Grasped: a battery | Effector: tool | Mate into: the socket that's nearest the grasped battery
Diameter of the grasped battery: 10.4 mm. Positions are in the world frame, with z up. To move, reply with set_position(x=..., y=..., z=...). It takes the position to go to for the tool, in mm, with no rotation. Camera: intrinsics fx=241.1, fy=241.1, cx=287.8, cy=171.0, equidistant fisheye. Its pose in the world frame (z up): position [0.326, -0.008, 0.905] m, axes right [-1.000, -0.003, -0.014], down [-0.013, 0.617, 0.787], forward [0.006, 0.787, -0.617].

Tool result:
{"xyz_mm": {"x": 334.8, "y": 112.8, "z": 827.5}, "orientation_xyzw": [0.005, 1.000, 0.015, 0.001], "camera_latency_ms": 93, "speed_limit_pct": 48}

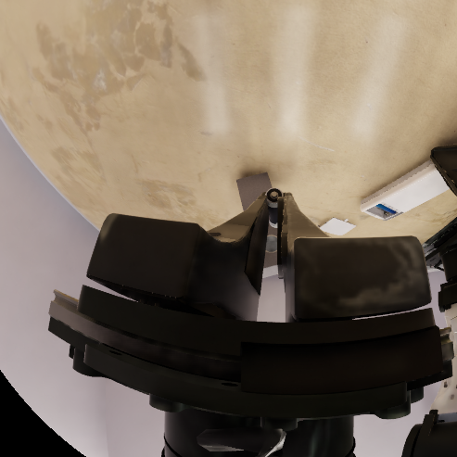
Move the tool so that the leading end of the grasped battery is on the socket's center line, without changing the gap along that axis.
set_position(x=340.2, y=112.8, z=832.6)
